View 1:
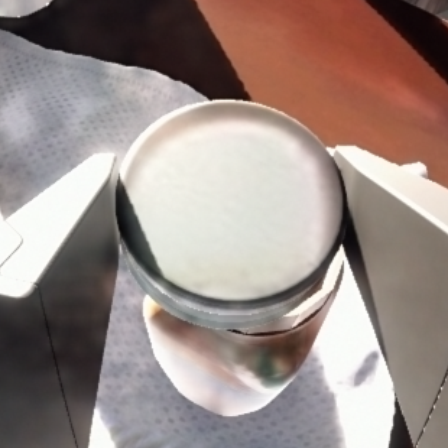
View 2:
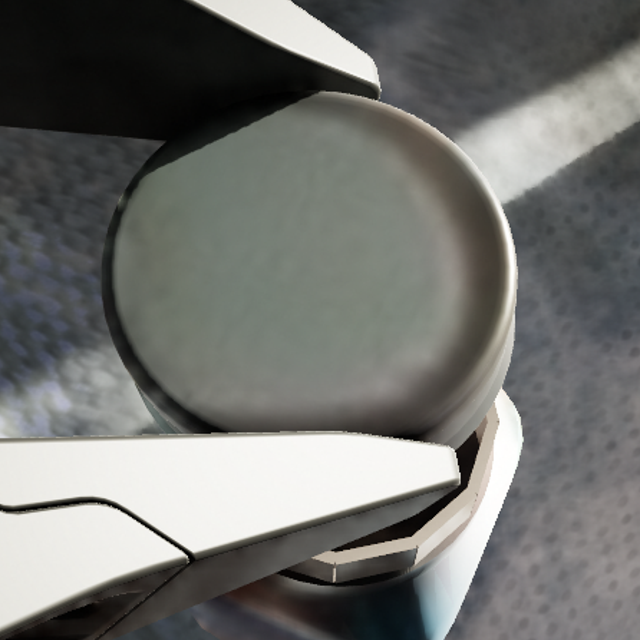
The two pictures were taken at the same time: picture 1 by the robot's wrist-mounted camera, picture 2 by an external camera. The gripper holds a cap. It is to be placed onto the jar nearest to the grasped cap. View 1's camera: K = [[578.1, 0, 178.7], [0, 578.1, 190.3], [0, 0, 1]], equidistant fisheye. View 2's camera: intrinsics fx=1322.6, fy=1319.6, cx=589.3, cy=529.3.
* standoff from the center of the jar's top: 8.3 mm
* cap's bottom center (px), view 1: (227, 224)
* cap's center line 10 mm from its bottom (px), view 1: (232, 200)
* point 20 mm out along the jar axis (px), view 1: (277, 186)
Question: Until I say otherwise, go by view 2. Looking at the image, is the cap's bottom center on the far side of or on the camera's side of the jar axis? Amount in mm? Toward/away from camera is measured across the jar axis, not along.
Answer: far side, 7.7 mm
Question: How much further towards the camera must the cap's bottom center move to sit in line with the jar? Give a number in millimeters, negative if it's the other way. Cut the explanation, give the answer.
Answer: 7.7
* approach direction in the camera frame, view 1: [-0.01, 0.54, 0.84]
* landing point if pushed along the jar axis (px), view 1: (224, 243)
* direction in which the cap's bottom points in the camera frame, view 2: [-0.10, 0.27, 0.96]
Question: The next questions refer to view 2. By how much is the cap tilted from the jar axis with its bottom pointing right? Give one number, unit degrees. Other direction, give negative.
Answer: 5
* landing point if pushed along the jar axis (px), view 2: (323, 349)
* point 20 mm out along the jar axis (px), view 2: (345, 341)
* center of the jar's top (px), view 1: (262, 238)
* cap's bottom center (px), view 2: (322, 319)
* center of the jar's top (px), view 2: (343, 412)
